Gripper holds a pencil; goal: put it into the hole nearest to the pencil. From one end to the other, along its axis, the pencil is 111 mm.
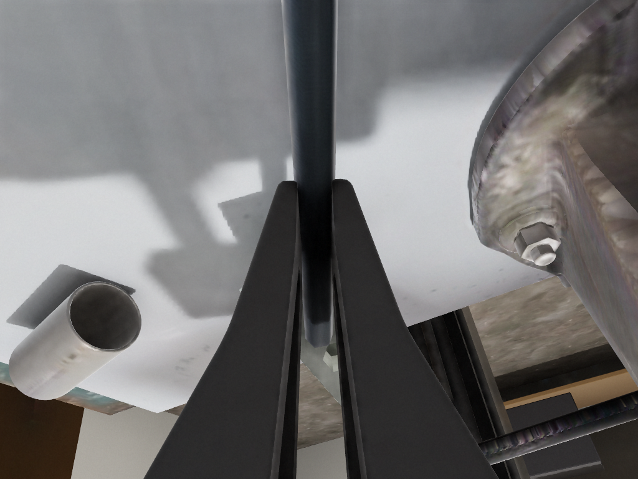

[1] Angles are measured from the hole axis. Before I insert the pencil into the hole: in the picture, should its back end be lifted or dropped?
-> Dropped
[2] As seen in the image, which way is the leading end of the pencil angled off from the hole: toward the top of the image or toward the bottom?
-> bottom
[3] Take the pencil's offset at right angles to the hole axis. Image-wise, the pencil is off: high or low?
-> High
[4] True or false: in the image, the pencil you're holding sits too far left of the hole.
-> True
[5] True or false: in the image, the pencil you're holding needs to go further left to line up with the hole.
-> False
